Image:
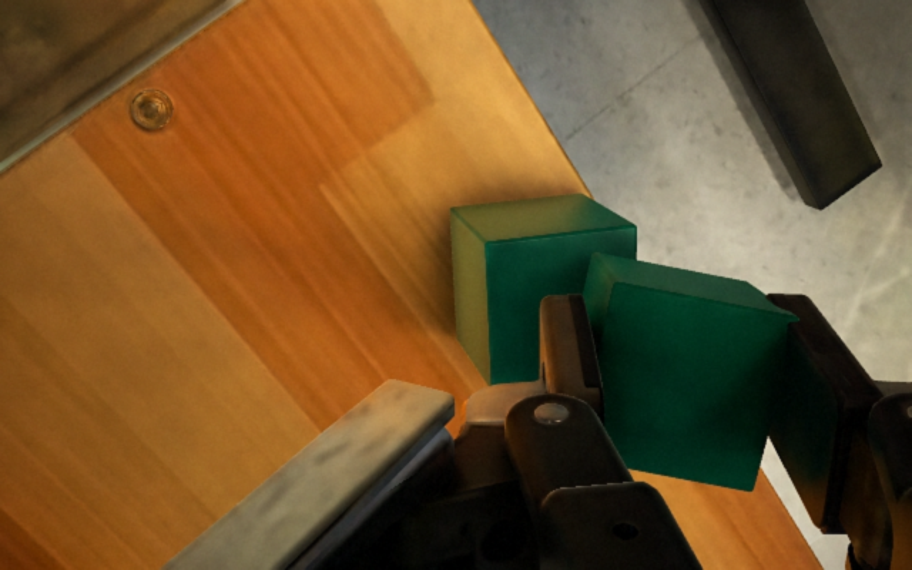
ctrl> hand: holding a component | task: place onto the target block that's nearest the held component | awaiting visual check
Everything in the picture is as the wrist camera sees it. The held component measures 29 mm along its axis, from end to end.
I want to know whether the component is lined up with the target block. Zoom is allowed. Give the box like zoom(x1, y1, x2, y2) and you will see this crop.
zoom(390, 50, 910, 570)
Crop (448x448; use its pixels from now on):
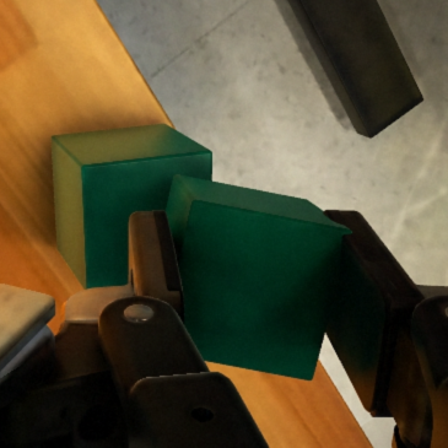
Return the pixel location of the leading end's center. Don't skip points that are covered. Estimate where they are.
[225, 252]
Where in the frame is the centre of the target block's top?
[149, 224]
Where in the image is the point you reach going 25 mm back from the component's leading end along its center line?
[249, 286]
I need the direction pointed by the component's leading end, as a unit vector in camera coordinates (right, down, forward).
[0.02, -0.19, 0.98]
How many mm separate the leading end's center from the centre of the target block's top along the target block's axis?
8 mm
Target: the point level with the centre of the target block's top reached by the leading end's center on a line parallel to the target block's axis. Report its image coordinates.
[211, 240]
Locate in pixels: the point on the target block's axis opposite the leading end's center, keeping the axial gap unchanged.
[162, 235]
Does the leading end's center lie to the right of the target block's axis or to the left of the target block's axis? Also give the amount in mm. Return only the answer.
Right, 14 mm
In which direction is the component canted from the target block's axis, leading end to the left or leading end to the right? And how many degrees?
Right, 14.5°
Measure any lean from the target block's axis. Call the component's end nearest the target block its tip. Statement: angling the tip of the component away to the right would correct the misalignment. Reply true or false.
false
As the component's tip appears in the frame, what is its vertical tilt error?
Tip tilted down
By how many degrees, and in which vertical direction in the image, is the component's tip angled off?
6.6° down
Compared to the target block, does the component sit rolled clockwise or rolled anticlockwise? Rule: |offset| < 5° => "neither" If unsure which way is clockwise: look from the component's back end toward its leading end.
Clockwise
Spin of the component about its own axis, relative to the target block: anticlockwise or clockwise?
Clockwise
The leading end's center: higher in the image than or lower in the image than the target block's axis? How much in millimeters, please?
Lower, 5 mm
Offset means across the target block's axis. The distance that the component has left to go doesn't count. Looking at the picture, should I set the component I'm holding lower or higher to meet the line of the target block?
higher
